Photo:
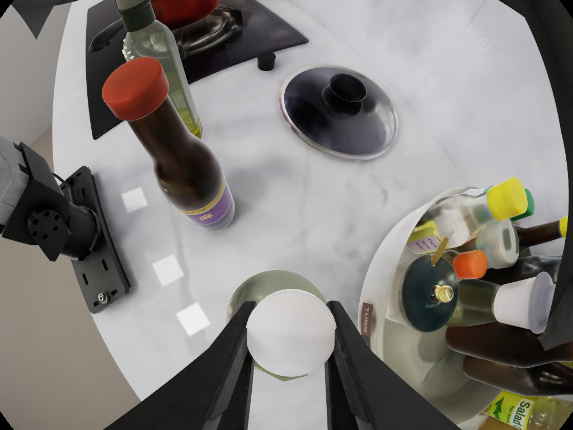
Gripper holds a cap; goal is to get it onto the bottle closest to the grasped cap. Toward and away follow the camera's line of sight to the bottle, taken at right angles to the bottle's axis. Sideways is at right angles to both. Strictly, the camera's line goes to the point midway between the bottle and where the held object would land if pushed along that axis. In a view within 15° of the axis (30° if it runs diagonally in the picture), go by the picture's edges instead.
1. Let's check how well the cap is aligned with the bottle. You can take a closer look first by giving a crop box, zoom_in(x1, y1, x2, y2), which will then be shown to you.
zoom_in(200, 220, 380, 400)
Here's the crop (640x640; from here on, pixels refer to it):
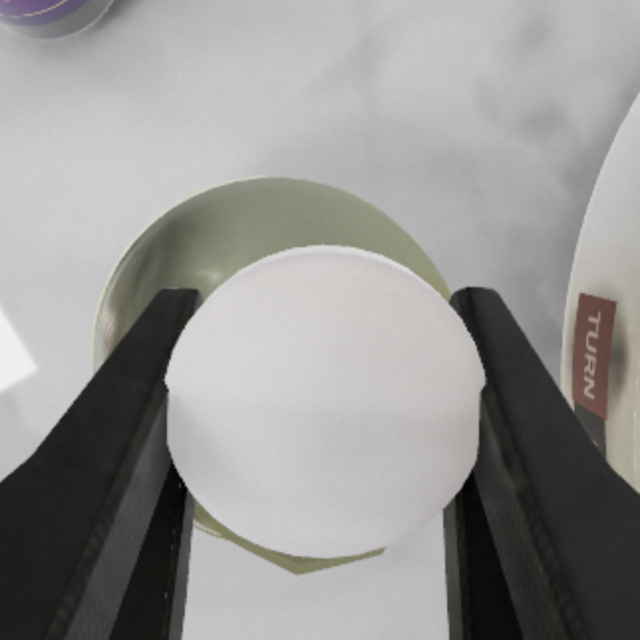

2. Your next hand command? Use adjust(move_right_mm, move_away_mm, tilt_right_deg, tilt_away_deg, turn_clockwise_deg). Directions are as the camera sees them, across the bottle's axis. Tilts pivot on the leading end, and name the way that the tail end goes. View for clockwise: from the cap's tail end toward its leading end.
adjust(-4.7, 10.8, 6, 1, 0)
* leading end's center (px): (324, 387)
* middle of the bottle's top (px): (315, 475)
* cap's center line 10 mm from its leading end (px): (325, 411)
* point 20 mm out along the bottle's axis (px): (339, 541)
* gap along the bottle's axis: 5 mm
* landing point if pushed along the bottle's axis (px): (319, 378)
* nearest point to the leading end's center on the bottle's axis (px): (320, 489)
